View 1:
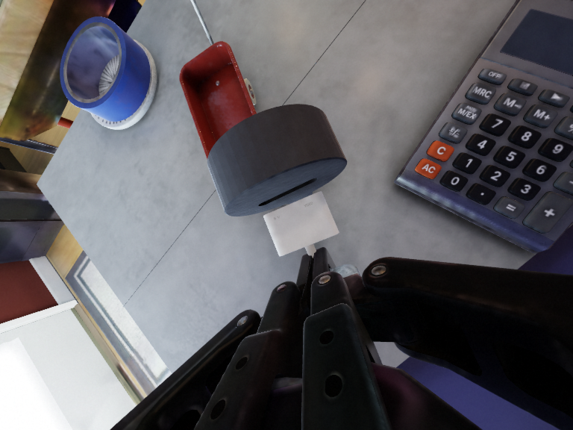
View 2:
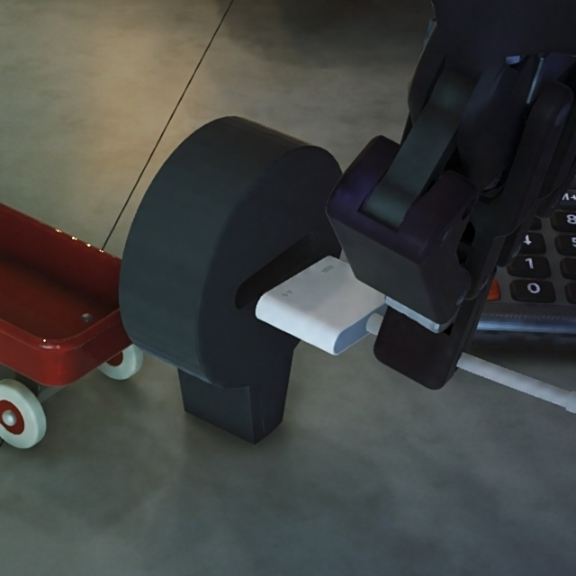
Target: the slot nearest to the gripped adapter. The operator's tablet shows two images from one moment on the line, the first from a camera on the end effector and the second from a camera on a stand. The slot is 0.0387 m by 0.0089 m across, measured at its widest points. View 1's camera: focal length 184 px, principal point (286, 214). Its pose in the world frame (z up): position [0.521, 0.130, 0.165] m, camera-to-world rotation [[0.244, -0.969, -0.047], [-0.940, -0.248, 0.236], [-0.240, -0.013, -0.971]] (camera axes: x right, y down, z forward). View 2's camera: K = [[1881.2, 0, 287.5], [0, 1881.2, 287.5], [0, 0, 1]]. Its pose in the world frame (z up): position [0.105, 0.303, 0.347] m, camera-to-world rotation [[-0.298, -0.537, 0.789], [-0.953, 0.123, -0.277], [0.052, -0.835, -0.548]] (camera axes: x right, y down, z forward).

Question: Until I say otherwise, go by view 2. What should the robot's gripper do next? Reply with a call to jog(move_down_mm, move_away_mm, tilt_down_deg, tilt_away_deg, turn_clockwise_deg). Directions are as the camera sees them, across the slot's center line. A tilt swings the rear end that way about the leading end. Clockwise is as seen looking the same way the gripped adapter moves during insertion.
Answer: jog(-2.1, -1.2, -2, -1, -7)
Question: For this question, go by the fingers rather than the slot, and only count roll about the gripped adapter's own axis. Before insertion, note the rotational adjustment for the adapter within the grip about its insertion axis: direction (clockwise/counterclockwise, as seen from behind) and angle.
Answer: Counterclockwise, 8°
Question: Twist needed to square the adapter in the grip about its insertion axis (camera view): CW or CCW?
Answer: CCW
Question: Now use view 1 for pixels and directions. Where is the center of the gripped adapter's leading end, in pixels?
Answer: (291, 204)
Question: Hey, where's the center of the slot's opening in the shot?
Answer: (287, 192)
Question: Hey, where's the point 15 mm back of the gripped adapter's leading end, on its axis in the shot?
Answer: (301, 227)
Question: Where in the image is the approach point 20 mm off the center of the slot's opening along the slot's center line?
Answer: (300, 224)
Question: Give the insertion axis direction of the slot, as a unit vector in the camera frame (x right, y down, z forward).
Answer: [-0.38, -0.92, 0.11]
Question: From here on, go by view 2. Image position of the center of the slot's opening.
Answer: (275, 270)
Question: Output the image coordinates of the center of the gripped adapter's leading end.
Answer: (294, 286)
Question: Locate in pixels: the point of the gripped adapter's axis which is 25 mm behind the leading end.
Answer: (368, 320)
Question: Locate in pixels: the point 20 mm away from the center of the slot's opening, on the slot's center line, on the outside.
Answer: (334, 295)
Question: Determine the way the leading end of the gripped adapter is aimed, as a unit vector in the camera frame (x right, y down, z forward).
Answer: [-0.81, -0.38, 0.45]
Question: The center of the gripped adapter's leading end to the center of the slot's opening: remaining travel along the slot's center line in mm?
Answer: 6.9 mm
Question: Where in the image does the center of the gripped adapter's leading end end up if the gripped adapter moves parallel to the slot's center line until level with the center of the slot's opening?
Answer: (274, 277)
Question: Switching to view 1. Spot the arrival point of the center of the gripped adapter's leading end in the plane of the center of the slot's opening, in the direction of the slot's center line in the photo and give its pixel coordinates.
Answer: (287, 193)
